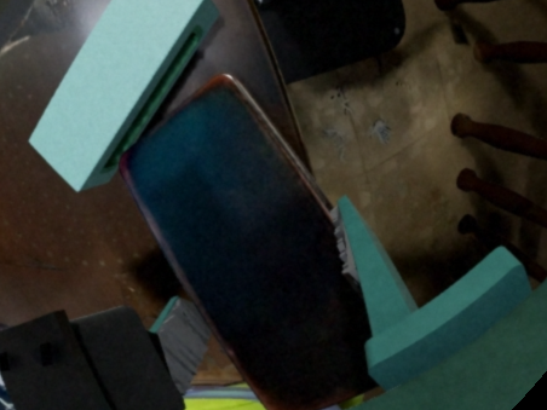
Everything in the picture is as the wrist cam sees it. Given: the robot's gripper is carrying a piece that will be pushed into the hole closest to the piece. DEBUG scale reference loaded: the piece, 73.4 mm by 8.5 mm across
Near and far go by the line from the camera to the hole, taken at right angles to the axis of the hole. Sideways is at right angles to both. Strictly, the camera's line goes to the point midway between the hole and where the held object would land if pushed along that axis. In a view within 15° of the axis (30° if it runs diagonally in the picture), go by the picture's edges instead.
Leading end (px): (168, 117)
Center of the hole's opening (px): (151, 103)
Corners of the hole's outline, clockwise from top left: (192, 31), (200, 38), (116, 165), (102, 168)
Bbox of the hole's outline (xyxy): [102, 31, 200, 168]
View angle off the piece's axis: 67°
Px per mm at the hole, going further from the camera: 0.7
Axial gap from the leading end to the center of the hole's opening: 11.5 mm
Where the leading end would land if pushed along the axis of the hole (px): (149, 103)
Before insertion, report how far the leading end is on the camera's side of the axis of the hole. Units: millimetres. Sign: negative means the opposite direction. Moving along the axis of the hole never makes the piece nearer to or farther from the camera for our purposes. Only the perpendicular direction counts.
2.4
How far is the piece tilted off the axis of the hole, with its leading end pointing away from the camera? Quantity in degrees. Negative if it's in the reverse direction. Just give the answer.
8
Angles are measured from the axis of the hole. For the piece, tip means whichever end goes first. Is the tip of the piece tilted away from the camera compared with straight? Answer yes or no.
yes
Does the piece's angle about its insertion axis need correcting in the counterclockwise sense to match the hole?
No.
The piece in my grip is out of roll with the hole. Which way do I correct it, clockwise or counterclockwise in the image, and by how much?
Clockwise, by 4°.
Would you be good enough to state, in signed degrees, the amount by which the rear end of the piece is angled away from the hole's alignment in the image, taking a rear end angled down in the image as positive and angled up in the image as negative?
+20°
